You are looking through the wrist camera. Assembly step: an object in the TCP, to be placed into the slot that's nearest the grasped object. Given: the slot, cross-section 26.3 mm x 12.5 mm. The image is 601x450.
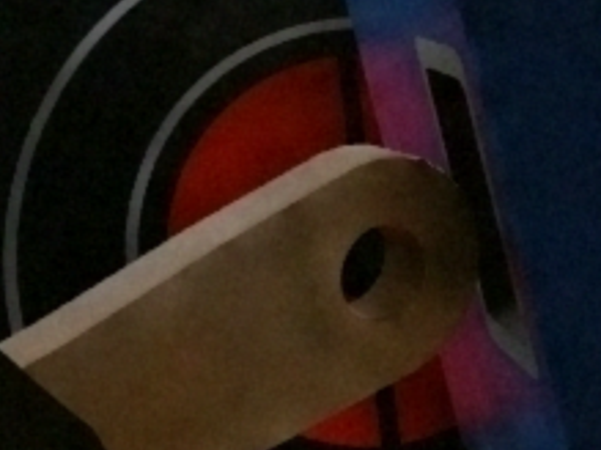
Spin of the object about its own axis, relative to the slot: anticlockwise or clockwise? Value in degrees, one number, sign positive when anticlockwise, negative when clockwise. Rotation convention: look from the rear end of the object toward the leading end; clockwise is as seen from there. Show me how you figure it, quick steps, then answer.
Across its leading end, its midline runs from (441,162) to (470,265)
Matched to the slot, that would run from (437,161) to (473,266)
So it's rolled about 6° clockwise
So: -6
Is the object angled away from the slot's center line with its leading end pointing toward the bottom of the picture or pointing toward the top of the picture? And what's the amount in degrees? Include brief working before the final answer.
Leading end at (456,214)
30 mm back along its center line: (177,367)
If it were straight, that would be at (141,316)
The difference has a component of 57.8 px toward the bottom of the picture
At about 11.7 px/mm, that's 57.8 / 11.7 = 4.9 mm
Its rear end leans asin(4.9 / 30) = 9° that way, so its leading end points toward the top of the picture
So: 9 degrees up
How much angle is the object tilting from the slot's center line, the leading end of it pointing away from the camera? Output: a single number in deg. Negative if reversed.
+16
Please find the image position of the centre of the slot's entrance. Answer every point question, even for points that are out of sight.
(475,204)
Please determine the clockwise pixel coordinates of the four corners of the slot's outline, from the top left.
(424,65), (461,80), (528,350), (487,314)
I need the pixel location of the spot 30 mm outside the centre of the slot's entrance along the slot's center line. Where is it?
(169,304)
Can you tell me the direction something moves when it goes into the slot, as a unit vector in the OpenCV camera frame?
[0.93, -0.29, 0.21]
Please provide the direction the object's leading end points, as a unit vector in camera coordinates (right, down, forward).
[0.78, -0.40, 0.48]
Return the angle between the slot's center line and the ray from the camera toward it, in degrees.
76
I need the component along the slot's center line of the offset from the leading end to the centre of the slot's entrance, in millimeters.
2.7
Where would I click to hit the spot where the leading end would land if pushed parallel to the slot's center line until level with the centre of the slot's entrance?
(482,205)
